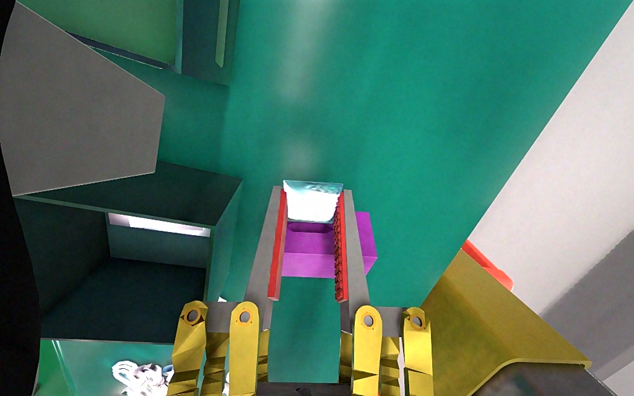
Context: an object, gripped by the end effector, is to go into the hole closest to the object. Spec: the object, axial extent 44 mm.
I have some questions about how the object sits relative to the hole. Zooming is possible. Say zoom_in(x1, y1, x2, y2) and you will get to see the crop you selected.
zoom_in(250, 150, 370, 270)
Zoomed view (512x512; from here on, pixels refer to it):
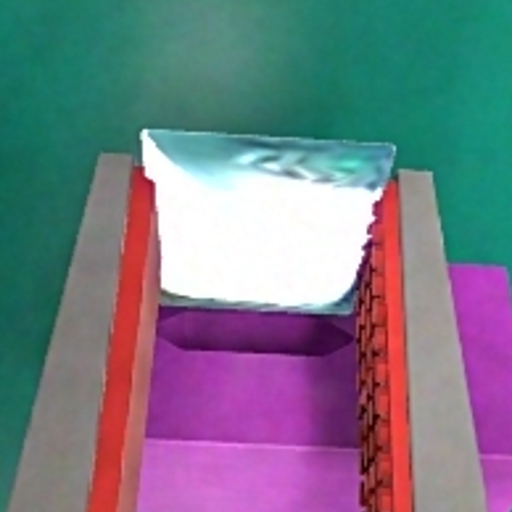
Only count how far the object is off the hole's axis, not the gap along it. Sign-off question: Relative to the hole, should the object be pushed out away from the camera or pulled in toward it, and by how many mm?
In toward the camera, 4 mm
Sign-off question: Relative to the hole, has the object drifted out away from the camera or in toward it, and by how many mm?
Out away from the camera, 4 mm
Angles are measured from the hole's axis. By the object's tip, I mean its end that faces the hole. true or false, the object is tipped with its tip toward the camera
false
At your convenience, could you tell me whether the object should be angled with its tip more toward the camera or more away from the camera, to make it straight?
Toward
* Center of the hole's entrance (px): (253, 333)
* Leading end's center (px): (255, 308)
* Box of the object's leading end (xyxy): [158, 300, 351, 316]
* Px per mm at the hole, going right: 6.1
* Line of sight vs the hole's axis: 33 deg
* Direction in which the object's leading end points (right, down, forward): [-0.07, 0.58, 0.81]
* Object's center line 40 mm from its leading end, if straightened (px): (269, 135)
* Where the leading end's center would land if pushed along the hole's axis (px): (255, 313)
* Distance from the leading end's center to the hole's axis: 4 mm
